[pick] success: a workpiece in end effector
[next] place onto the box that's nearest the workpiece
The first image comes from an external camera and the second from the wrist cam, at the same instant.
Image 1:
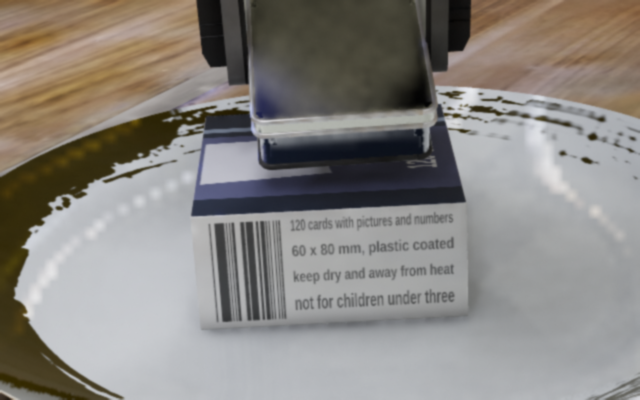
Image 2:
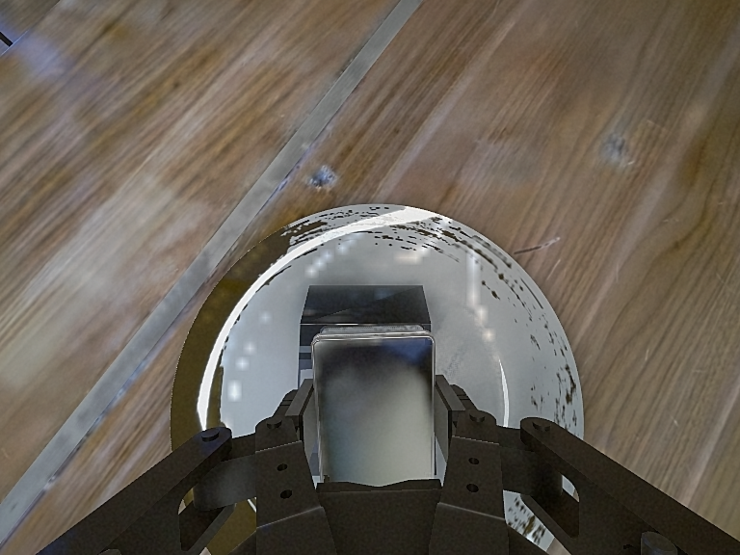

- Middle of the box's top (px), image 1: [325, 154]
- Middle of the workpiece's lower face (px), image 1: [337, 83]
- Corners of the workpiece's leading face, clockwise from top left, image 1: [251, 14], [407, 4], [434, 160], [258, 172]
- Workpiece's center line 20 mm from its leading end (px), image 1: [335, 31]
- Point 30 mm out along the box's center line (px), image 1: [320, 61]
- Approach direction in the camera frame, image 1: [0.05, 0.92, 0.39]
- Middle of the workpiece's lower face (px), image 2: [374, 392]
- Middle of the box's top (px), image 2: [365, 395]
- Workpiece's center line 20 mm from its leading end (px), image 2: [375, 418]
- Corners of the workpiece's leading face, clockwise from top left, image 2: [319, 324], [424, 321], [423, 454], [328, 457]
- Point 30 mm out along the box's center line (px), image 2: [364, 408]
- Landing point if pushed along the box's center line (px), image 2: [373, 385]
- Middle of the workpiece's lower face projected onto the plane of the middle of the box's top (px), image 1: [340, 147]

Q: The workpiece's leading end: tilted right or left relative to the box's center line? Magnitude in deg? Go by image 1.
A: 0°

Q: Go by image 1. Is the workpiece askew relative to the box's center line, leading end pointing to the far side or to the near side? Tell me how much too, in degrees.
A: Far side, 21°

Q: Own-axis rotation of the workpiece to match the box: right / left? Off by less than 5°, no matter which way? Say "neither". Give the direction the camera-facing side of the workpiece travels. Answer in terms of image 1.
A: neither

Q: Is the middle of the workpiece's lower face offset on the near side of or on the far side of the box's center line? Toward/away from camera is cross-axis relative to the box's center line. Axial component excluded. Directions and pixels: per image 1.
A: Far side

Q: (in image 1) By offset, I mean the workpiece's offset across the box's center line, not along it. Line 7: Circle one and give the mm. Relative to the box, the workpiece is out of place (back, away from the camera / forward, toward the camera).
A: Back, away from the camera, 5.3 mm
